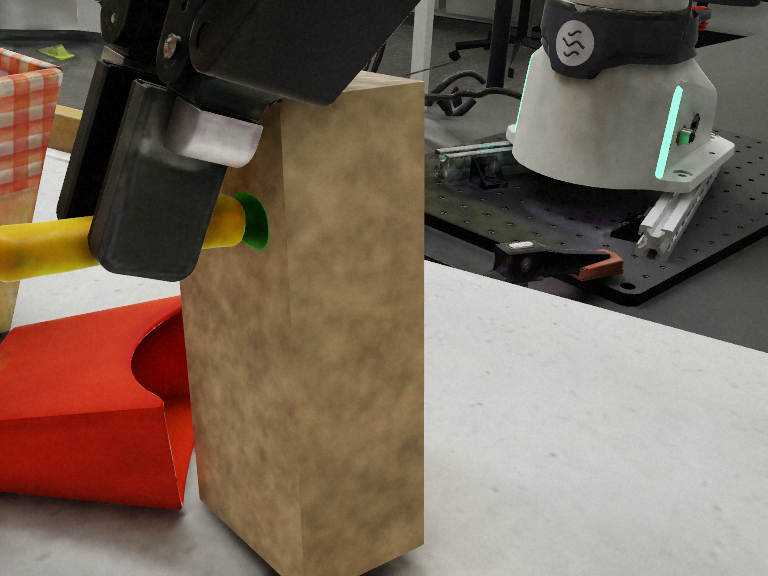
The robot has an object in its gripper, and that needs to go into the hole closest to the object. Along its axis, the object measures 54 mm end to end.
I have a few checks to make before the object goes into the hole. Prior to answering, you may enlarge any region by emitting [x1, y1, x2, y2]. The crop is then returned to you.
[0, 90, 320, 410]
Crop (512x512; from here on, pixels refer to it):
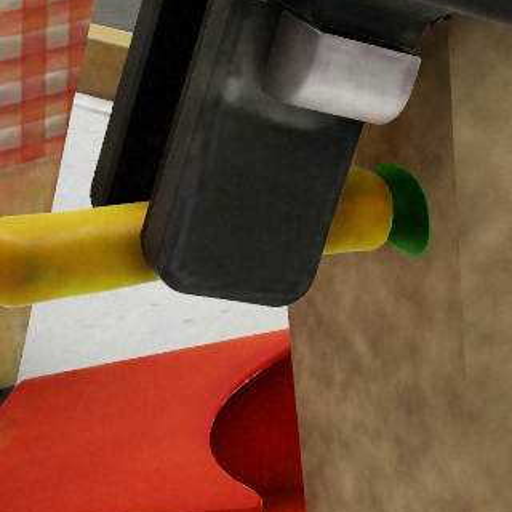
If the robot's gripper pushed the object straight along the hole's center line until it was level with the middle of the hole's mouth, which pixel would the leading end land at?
(392, 201)
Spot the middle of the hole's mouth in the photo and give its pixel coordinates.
(401, 209)
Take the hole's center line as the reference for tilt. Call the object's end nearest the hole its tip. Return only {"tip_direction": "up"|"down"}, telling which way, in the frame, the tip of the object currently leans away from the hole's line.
{"tip_direction": "down"}
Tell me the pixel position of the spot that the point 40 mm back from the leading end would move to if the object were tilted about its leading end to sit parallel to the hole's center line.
(96, 261)
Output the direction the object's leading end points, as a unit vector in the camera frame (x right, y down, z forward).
[0.80, -0.17, 0.58]
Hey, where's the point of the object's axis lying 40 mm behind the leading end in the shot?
(94, 245)
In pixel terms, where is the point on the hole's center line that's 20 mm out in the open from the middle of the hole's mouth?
(269, 236)
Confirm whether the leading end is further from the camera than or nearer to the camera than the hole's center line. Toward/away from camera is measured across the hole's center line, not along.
further
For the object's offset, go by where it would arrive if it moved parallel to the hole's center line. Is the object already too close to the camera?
No
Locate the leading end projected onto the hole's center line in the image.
(386, 212)
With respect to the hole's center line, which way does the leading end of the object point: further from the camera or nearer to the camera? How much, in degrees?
further, 1 degree
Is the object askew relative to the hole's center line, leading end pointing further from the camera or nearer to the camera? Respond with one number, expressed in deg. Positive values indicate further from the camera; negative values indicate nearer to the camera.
+1
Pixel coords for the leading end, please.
(378, 204)
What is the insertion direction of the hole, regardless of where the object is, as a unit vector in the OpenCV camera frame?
[0.80, -0.22, 0.56]
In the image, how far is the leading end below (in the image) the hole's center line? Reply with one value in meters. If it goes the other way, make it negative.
-0.0013
